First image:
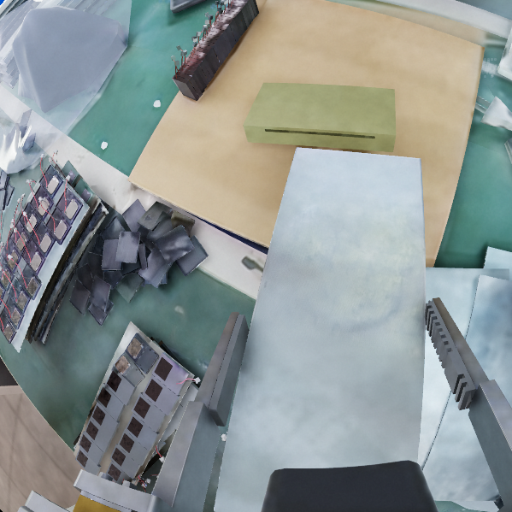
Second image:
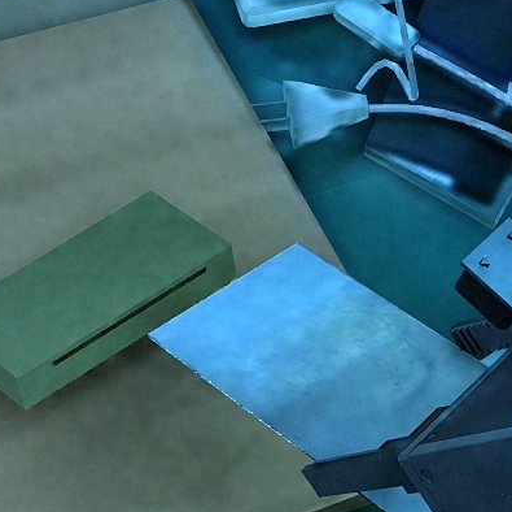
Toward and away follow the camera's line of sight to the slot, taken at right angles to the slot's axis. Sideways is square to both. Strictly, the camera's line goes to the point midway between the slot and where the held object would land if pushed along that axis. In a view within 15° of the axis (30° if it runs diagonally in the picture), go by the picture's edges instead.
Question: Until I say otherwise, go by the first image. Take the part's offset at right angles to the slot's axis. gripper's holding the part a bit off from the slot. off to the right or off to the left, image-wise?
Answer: to the right

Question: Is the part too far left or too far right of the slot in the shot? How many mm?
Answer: Right, 28 mm

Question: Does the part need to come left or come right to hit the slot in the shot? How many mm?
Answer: Left, 28 mm

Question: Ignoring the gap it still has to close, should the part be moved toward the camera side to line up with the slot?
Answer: No

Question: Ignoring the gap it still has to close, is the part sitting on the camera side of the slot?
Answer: Yes

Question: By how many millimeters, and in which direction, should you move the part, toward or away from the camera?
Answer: 15 mm away from the camera
